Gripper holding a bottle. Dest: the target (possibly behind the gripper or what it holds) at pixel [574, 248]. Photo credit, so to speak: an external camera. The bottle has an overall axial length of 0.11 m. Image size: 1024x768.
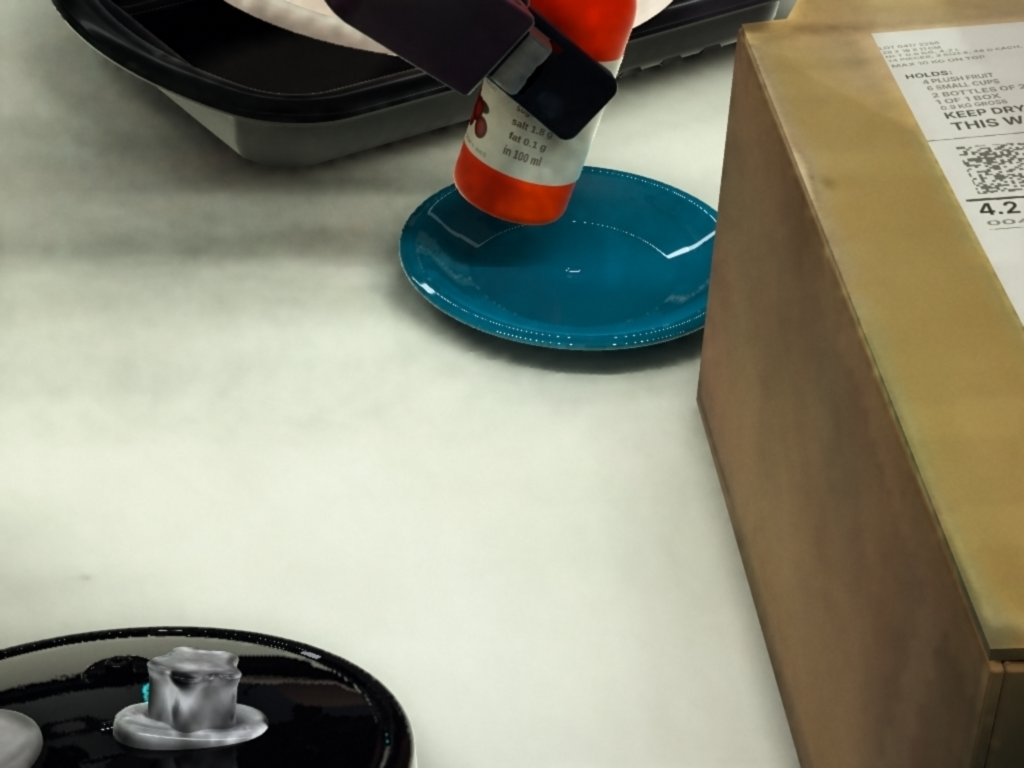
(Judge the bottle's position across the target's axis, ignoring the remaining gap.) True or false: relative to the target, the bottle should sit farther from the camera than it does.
False
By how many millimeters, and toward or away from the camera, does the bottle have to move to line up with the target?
10.5 mm toward the camera.
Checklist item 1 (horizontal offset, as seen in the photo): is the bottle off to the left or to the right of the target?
Left
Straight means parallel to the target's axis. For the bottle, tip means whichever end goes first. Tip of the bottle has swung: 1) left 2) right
1
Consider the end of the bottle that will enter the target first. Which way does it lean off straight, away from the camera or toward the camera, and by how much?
Toward the camera, 5°
